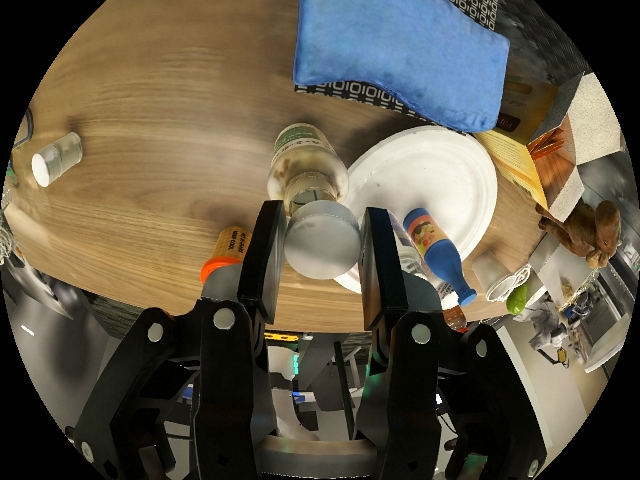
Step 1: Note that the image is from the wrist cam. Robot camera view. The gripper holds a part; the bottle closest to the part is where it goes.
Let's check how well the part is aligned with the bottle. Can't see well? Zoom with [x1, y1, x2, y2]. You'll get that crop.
[260, 160, 370, 270]
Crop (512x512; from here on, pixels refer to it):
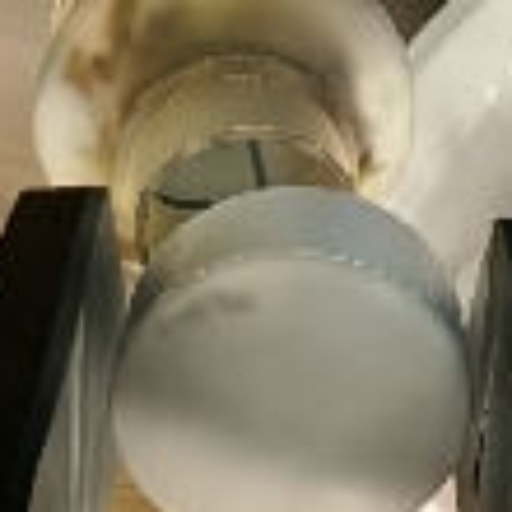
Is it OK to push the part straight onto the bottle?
No. Tilt the part's back end 8° right and 10° to the far side, pivoting on its leading end. Shift the part 1.9 mm left and 1.1 mm to the near side. Then slide it straight on.
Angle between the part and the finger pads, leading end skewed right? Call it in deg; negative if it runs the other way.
1
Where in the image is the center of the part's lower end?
(294, 343)
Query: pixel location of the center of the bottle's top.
(247, 230)
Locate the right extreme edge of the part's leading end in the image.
(463, 318)
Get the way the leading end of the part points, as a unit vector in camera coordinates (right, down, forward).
[0.03, -0.52, 0.85]
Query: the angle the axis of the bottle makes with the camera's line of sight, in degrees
33°
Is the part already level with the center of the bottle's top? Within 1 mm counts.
no
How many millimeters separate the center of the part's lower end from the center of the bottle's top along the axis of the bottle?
15.9 mm
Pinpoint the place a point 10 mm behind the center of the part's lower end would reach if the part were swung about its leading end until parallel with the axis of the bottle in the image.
(313, 427)
